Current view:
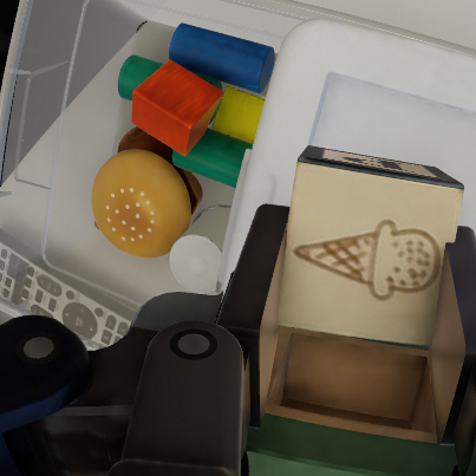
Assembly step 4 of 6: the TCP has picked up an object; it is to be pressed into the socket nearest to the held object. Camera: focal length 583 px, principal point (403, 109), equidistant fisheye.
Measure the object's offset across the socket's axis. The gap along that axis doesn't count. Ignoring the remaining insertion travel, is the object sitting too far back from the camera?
Yes.

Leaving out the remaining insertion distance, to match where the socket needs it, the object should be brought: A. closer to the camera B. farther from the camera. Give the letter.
A

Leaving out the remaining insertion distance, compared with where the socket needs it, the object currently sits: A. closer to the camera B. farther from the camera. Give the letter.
B

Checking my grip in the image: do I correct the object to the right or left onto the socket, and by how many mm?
Right, 3.3 mm

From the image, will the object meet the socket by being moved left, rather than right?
No

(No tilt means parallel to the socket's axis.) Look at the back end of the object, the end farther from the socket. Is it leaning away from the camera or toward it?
Away

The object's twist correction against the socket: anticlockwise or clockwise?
The twist correction is clockwise.

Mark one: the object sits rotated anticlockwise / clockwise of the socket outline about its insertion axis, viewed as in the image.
anticlockwise

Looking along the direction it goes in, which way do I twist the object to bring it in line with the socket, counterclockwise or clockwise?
Twist it 4.8° clockwise.
